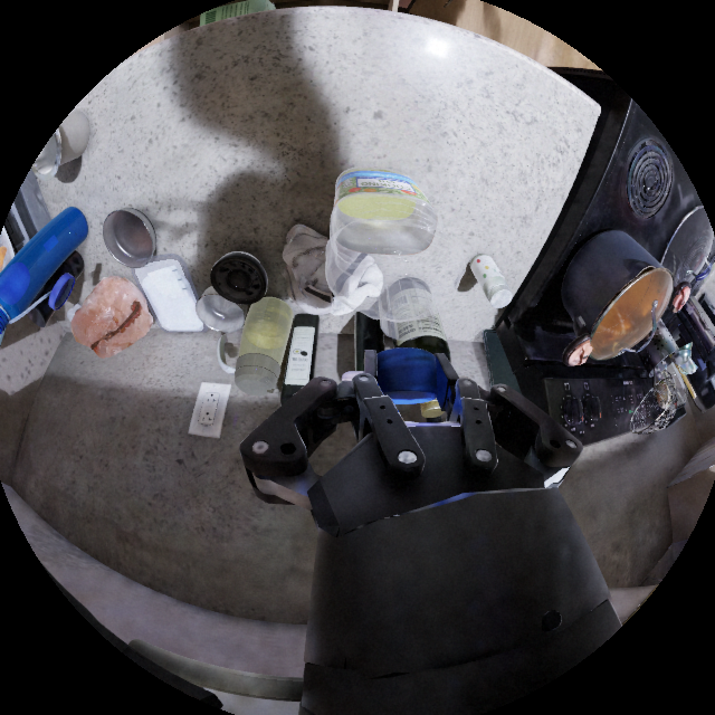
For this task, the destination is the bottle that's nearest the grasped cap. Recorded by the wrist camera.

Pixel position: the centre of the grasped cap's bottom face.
(403, 359)
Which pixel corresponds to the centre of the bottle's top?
(408, 322)
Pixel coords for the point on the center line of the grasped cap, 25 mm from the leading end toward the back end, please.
(404, 396)
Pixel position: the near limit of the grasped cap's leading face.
(400, 346)
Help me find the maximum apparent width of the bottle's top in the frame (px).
55 px
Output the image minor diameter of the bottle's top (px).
37 px
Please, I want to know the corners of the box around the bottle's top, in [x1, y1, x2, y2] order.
[380, 302, 434, 340]
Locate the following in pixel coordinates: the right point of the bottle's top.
(435, 318)
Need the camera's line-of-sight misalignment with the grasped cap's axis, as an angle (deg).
69°
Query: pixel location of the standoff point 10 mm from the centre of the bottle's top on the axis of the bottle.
(410, 334)
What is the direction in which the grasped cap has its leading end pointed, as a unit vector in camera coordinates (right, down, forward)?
[0.05, -0.93, 0.35]
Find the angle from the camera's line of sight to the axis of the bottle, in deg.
48°
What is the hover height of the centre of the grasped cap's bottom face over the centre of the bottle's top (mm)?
17 mm
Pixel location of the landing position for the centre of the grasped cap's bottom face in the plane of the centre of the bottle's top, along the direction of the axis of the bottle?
(400, 339)
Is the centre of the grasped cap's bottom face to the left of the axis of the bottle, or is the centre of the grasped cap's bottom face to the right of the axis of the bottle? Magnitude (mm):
Left, 7 mm
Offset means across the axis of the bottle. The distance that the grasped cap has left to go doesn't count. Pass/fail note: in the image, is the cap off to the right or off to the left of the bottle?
Off to the left
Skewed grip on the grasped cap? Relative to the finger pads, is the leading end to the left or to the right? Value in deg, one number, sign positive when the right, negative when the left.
0
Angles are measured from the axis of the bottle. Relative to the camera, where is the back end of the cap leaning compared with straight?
Away from the camera
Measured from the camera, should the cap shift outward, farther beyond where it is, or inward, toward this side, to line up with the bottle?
Inward
